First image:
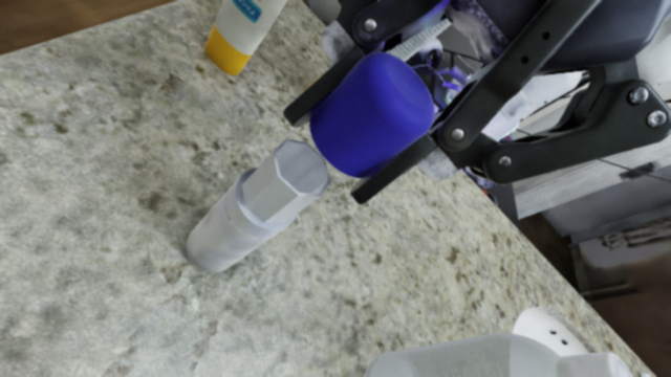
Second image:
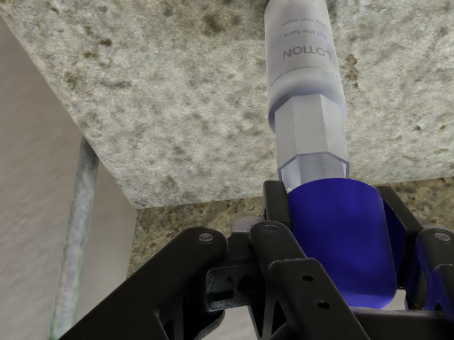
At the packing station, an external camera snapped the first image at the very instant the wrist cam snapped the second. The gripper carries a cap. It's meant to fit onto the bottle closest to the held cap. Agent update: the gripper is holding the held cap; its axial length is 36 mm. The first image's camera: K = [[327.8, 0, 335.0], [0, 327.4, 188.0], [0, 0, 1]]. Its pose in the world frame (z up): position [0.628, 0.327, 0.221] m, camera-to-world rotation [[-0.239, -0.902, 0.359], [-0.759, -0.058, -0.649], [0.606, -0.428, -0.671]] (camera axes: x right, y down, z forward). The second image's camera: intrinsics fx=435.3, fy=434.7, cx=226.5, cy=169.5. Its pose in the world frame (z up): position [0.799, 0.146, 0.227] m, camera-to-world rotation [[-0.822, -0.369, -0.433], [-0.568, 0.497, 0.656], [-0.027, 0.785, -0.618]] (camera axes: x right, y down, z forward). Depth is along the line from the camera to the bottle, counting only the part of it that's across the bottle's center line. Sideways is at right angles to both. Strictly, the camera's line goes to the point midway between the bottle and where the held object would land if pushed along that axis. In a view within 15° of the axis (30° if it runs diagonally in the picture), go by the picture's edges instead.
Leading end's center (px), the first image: [345, 140]
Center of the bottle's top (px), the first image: [303, 166]
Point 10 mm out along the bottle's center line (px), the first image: [315, 155]
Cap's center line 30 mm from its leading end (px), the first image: [396, 94]
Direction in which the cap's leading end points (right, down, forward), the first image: [-0.59, 0.45, 0.67]
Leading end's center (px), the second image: [330, 208]
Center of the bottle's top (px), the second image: [313, 175]
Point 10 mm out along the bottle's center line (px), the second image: [315, 195]
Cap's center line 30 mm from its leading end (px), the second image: [338, 286]
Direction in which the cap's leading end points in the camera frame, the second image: [0.06, -0.78, 0.62]
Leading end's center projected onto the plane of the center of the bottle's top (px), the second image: [323, 162]
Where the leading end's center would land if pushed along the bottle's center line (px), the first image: [316, 164]
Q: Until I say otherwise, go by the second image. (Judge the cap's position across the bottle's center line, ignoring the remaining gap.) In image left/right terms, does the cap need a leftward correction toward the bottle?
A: Yes
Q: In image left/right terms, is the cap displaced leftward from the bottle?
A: No
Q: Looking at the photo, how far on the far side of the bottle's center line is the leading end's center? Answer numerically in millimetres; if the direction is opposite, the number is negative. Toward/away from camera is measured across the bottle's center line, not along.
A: -7
